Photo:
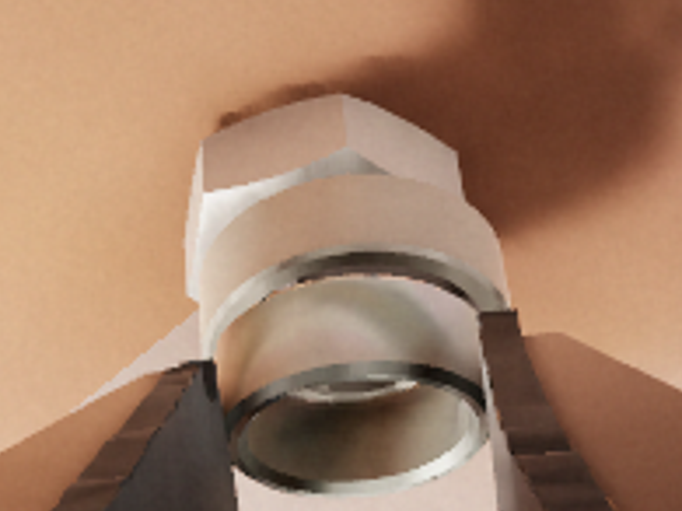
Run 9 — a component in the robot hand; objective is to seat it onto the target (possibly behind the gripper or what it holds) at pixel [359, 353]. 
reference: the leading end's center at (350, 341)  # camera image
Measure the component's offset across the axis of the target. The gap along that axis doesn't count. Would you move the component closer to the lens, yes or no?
No

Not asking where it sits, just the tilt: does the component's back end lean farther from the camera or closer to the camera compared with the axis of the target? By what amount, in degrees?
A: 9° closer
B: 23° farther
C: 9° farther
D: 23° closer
C

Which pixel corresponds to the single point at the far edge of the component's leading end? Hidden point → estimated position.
(356, 407)

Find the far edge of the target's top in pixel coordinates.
(367, 449)

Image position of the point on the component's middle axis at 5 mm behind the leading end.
(356, 410)

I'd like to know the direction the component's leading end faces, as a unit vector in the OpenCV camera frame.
[-0.09, -0.79, 0.61]

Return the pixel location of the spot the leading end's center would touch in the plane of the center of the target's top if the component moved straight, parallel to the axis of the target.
(344, 275)
